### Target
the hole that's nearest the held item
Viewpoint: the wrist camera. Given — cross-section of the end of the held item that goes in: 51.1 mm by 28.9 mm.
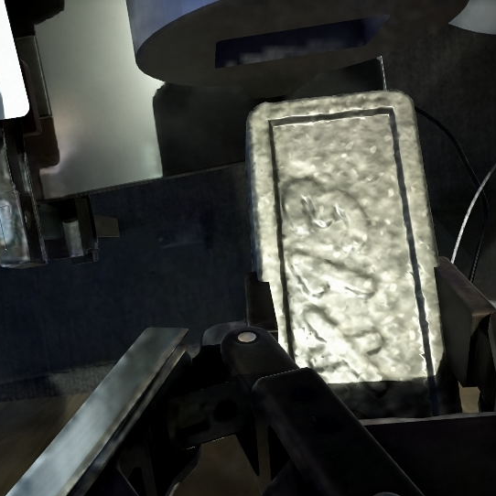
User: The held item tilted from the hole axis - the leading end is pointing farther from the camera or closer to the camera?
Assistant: farther
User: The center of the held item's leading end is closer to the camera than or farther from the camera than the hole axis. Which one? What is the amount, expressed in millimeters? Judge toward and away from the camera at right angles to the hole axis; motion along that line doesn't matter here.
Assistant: 8.3 mm closer
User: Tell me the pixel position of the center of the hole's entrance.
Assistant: [295, 43]
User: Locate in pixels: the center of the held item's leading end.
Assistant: [321, 115]
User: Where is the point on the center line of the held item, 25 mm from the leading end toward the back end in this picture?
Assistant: [330, 188]
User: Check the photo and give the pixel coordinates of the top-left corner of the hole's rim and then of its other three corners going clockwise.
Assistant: [213, 41], [392, 13], [365, 45], [215, 68]
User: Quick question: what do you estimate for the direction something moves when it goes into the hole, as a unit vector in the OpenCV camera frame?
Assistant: [-0.15, -0.98, -0.14]
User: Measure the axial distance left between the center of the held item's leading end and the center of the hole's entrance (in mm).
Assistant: 25.6
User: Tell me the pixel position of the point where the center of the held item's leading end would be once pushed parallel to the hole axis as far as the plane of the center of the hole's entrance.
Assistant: [312, 33]
